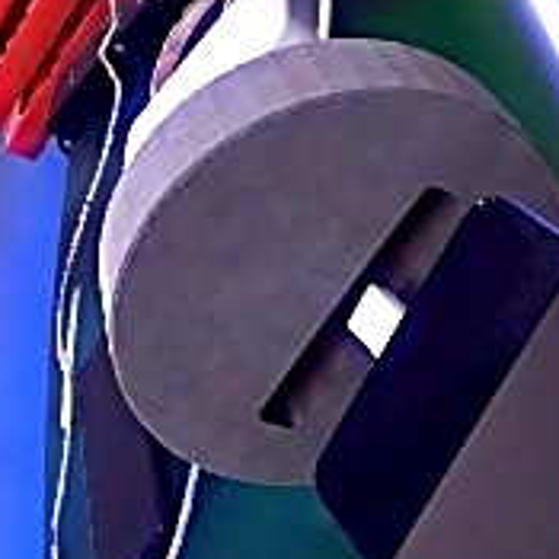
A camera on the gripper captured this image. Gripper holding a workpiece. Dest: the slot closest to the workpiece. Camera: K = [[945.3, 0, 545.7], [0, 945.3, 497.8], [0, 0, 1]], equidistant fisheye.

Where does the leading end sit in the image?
(367, 306)
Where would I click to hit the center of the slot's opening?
(355, 314)
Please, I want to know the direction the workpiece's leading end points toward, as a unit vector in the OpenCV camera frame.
[-0.58, -0.59, 0.57]
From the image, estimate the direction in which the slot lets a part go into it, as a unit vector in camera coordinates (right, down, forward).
[-0.42, -0.72, 0.55]
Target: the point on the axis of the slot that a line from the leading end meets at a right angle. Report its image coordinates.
(358, 321)
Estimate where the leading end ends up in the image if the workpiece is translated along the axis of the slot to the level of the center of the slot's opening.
(363, 300)
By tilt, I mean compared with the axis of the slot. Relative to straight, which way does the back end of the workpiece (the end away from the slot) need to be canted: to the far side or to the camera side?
Far side
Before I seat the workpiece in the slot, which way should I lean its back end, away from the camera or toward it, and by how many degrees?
Away from the camera, by 3.1 degrees.
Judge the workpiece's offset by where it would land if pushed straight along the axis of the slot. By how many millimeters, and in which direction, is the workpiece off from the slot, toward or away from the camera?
3 mm toward the camera
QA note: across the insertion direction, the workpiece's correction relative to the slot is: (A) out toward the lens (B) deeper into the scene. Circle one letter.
B
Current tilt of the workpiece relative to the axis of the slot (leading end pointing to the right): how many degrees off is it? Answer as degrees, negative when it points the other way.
-11.4
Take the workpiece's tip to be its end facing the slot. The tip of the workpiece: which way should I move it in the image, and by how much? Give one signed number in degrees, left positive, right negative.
-11.4°
